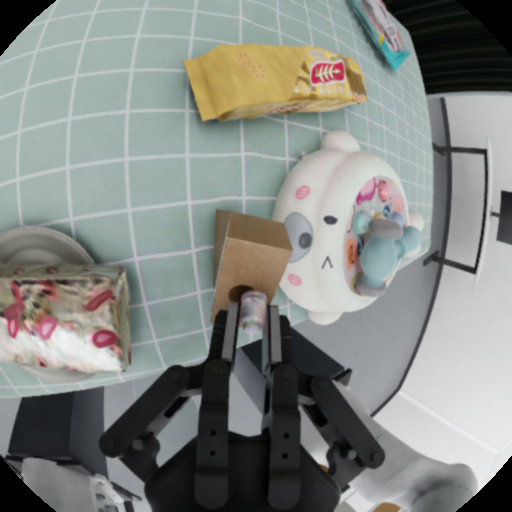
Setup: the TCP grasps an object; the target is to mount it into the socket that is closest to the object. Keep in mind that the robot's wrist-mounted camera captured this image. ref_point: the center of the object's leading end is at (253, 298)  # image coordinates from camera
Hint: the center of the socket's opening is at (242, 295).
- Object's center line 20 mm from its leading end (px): (252, 323)
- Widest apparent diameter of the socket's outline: 29 px
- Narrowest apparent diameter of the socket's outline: 20 px
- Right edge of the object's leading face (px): (266, 298)
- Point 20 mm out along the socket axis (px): (242, 319)
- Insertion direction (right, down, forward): [-0.03, -0.56, 0.83]
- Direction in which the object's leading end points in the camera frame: [0.04, -0.62, 0.78]
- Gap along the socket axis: 3.1 mm
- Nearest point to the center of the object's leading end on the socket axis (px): (242, 299)
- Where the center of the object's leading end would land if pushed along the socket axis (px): (253, 294)

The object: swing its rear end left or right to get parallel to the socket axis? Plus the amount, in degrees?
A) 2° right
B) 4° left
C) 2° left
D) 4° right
D

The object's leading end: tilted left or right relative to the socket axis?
Right

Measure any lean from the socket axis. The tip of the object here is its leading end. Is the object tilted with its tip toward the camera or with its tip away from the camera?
It's tilted 5° with its tip toward the camera.

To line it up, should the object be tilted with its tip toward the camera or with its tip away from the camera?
Tilt it 5° with its tip away from the camera.
